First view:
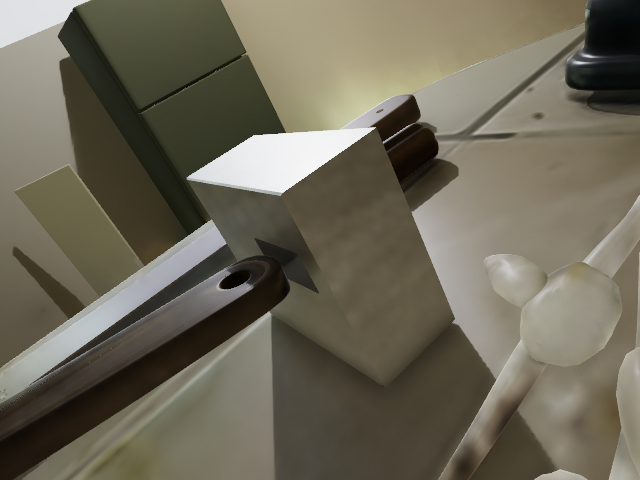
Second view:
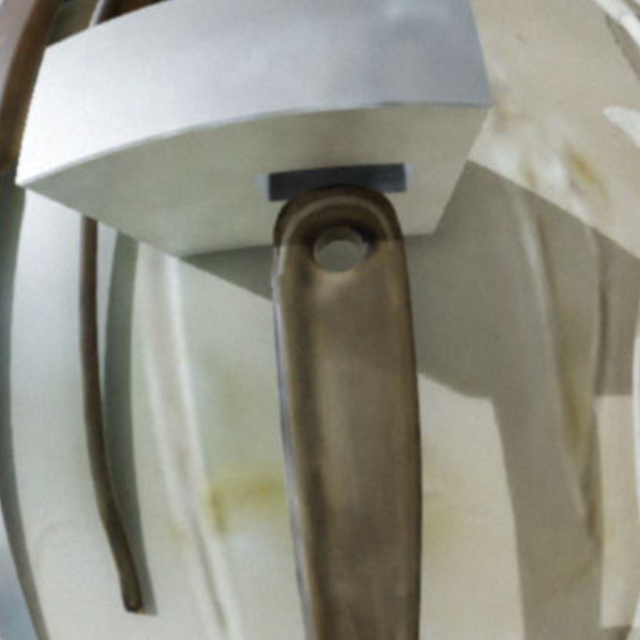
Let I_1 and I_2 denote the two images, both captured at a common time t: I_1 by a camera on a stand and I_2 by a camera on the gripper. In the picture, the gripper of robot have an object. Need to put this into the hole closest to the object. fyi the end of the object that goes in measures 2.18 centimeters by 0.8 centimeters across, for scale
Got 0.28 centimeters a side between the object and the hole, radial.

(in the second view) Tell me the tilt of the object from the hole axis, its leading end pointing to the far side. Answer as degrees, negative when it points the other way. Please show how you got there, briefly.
If it were straight, the object would be seen about 68° from end-on
It's seen about 61° from end-on
Its back end leans 68 - 61 = 7° to the near side, so its leading end points to the far side
Answer: +7

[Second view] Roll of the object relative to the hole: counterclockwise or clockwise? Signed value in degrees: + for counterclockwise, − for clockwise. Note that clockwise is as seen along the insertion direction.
-1
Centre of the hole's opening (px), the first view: [284, 263]
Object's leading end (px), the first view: [278, 268]
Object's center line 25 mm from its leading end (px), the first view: [200, 316]
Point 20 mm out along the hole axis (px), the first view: [227, 307]
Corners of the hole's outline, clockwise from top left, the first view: [253, 237], [297, 253], [320, 294], [274, 272]
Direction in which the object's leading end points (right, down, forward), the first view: [0.78, -0.48, 0.41]
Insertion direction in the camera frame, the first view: [0.74, -0.57, 0.36]
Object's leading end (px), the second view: [335, 192]
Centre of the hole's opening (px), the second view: [334, 182]
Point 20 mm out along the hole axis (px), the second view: [338, 287]
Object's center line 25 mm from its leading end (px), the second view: [342, 325]
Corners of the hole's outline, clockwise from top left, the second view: [250, 176], [412, 163], [407, 192], [268, 202]
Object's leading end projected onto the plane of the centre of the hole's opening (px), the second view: [335, 181]
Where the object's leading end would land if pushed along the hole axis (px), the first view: [284, 263]
